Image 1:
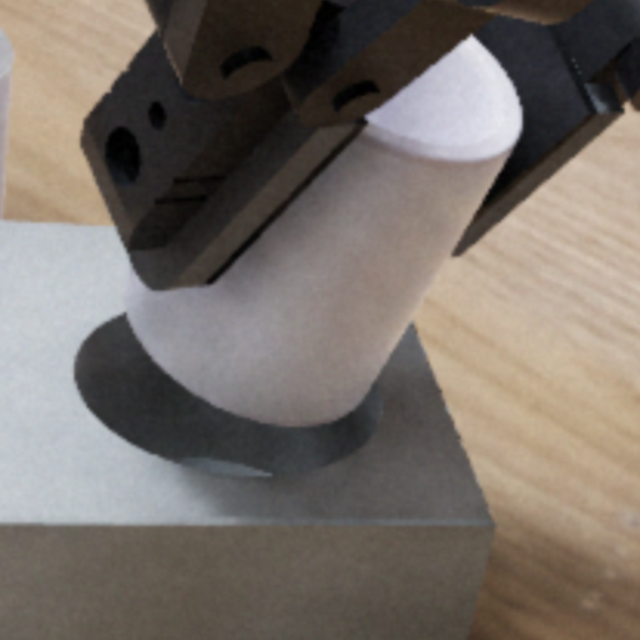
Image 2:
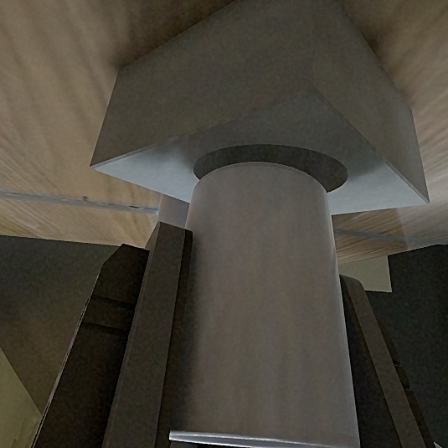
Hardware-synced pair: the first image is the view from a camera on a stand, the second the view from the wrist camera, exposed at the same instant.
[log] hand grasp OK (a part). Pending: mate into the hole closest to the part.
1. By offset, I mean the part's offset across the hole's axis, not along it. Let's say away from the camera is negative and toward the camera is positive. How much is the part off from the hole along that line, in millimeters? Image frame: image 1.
-2 mm
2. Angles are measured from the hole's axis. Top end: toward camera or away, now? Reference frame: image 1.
toward
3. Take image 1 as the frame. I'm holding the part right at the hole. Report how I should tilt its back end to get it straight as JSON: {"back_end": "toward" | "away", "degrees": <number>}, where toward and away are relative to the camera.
{"back_end": "away", "degrees": 7}
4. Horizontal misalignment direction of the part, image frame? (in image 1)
right
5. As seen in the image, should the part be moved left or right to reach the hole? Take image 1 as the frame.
Left
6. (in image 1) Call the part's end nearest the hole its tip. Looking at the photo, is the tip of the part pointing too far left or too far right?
It's pointing too far left.
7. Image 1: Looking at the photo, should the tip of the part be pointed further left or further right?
It should be pointed further right.
